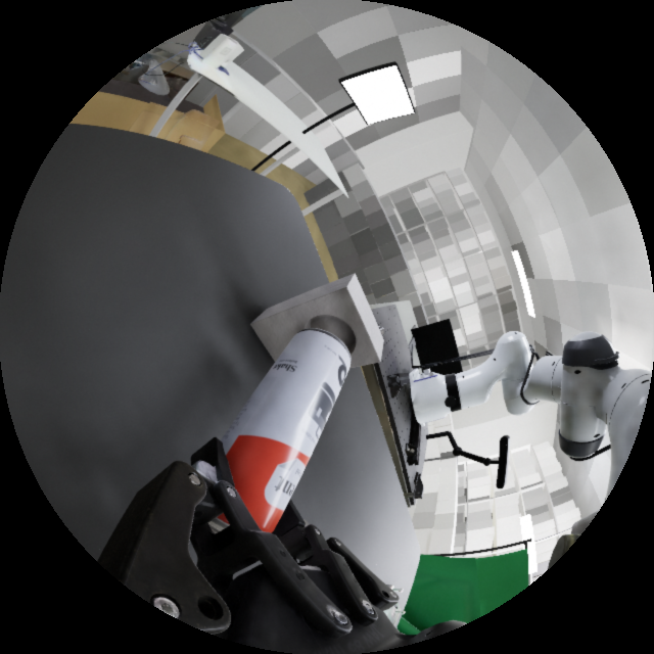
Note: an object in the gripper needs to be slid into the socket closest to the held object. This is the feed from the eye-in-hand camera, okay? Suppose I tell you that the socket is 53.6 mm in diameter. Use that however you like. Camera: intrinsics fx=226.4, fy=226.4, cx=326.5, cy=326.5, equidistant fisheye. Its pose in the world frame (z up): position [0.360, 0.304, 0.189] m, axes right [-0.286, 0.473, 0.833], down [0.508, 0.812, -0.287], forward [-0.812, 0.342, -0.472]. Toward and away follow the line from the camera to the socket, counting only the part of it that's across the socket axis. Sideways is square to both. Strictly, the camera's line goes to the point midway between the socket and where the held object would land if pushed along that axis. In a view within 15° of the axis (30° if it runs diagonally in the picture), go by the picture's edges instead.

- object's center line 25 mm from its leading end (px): [309, 374]
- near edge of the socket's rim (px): [339, 318]

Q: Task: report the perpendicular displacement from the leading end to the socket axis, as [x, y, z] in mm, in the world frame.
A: [0.0, 8.2, -9.3]

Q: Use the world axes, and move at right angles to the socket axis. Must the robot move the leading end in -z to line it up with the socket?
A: yes
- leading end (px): [321, 352]
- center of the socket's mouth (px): [329, 339]

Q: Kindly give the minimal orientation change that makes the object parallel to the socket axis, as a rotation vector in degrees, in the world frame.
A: [0, -7, -4]
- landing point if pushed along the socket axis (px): [333, 329]

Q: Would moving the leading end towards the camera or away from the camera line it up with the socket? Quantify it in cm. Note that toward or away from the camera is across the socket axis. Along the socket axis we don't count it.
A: 1.2 cm away

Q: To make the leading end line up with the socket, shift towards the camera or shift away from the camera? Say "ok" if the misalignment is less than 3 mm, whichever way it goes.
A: away
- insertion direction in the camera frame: [0.29, -0.51, 0.81]

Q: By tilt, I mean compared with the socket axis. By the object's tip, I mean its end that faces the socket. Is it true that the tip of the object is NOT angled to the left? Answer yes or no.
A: yes
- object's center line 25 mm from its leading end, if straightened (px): [311, 372]

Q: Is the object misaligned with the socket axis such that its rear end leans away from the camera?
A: yes

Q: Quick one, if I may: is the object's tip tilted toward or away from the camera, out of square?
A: Toward
